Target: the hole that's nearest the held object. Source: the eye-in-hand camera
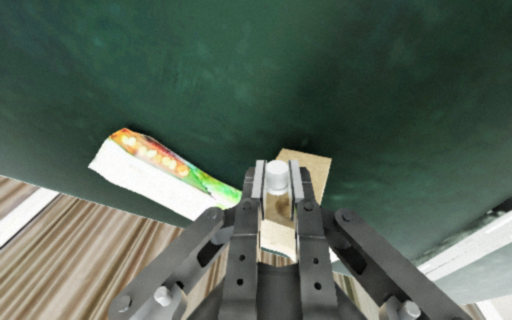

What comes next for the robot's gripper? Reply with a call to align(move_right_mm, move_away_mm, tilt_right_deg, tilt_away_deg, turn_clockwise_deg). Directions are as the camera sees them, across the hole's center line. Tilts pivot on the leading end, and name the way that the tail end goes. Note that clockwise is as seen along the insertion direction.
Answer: align(8.4, 2.9, 0, -1, 0)
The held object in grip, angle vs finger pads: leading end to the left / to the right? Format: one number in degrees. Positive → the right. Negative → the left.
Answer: -1
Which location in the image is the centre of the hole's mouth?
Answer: (286, 206)
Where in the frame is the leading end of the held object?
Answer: (276, 186)
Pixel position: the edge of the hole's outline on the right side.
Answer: (299, 207)
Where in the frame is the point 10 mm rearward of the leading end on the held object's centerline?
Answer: (277, 176)
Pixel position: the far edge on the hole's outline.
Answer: (287, 197)
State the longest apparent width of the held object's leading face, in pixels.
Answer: 25
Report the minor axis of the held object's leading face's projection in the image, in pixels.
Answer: 18
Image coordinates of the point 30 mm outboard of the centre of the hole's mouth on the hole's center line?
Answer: (288, 180)
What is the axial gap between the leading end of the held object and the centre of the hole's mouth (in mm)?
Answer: 26.6
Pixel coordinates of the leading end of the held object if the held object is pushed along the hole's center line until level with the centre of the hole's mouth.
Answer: (276, 208)
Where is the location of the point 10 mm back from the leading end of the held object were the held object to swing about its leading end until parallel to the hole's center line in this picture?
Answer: (276, 176)
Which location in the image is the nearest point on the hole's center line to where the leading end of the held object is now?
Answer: (288, 184)
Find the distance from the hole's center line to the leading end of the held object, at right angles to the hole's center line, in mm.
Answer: 8.9
